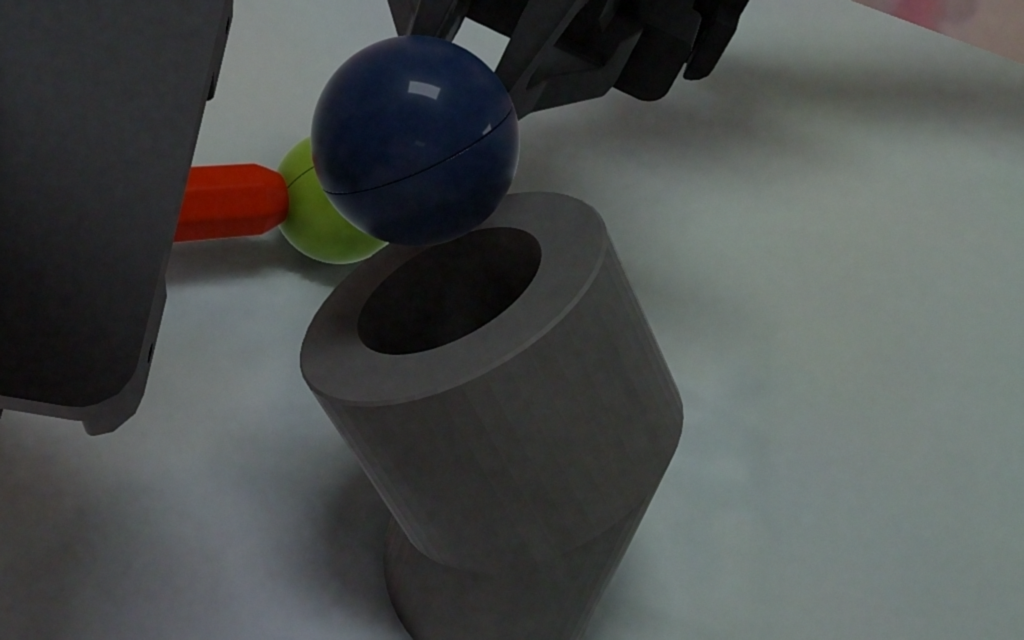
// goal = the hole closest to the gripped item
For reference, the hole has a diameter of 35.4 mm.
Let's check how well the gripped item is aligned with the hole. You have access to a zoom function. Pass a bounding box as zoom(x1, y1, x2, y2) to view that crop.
zoom(240, 0, 710, 470)
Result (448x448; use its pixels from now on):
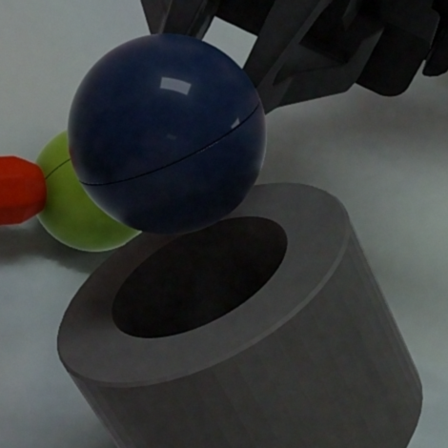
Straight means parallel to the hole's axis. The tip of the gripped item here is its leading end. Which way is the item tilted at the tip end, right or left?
Left
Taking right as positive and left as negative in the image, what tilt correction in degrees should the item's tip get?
3°
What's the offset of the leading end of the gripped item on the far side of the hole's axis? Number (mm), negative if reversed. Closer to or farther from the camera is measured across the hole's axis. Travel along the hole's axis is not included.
+2.2
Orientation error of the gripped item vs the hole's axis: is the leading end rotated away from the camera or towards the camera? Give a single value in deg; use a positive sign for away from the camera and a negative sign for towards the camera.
-6
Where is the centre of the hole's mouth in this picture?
(198, 274)
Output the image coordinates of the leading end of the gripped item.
(206, 221)
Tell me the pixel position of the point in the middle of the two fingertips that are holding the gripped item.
(195, 94)
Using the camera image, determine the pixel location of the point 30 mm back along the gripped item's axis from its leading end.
(137, 69)
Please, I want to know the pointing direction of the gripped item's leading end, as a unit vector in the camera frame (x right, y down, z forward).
[0.37, 0.83, 0.41]
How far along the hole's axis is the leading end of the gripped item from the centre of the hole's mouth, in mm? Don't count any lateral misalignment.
7.7 mm
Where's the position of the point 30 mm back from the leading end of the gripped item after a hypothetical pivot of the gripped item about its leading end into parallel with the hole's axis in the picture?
(131, 77)
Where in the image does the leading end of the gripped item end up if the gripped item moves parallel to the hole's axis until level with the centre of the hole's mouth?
(224, 254)
